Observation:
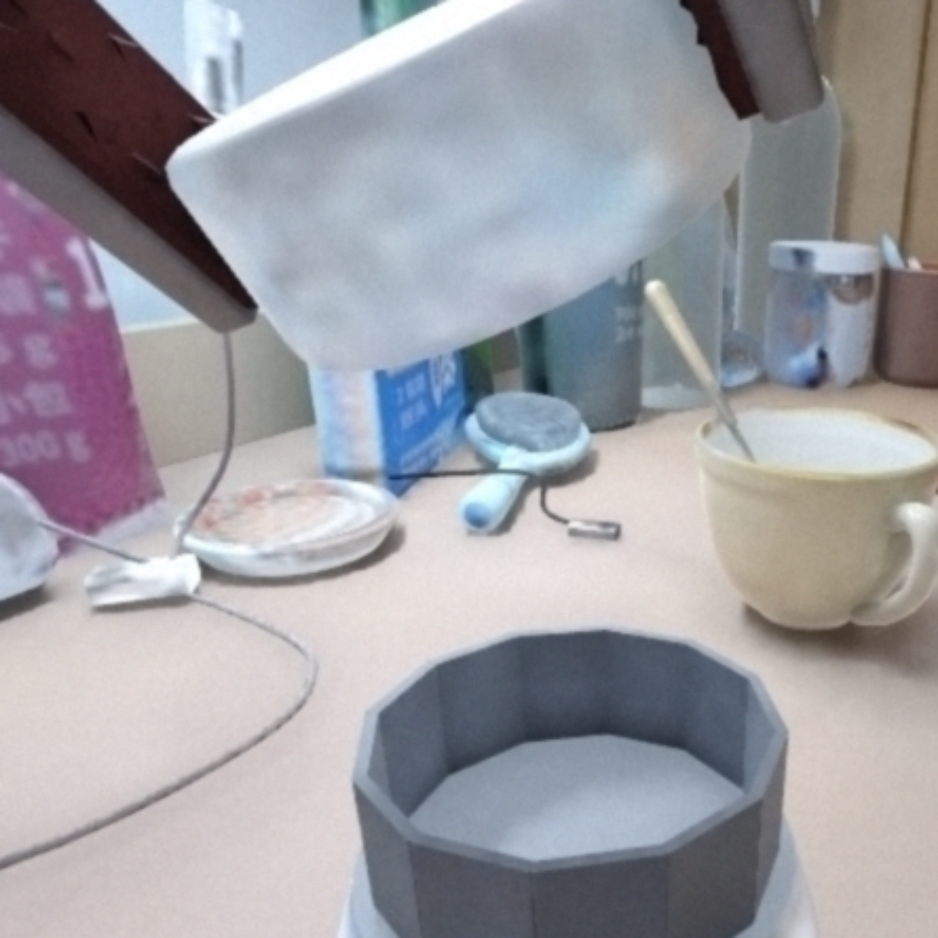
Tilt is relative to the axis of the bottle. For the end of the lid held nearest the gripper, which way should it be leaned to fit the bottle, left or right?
right

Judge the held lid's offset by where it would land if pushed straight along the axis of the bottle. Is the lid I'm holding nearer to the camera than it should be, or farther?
It's farther than it should be.

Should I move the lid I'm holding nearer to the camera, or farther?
I should move it nearer.

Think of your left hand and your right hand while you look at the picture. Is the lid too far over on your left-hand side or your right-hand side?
It's too far over on the left-hand side.

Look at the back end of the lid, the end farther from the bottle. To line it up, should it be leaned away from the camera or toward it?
Away
